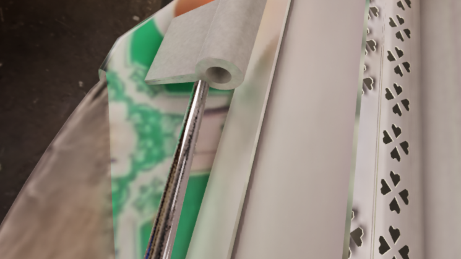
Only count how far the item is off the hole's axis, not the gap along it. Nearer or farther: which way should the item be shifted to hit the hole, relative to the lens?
Nearer

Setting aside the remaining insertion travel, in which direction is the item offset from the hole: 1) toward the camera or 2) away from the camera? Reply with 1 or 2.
2

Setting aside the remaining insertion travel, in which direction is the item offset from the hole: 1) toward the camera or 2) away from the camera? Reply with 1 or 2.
2

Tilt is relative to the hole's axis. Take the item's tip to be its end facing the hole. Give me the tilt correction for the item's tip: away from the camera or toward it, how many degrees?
Toward the camera, 14°

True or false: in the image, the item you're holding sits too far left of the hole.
True

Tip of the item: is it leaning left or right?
Left.

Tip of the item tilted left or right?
Left
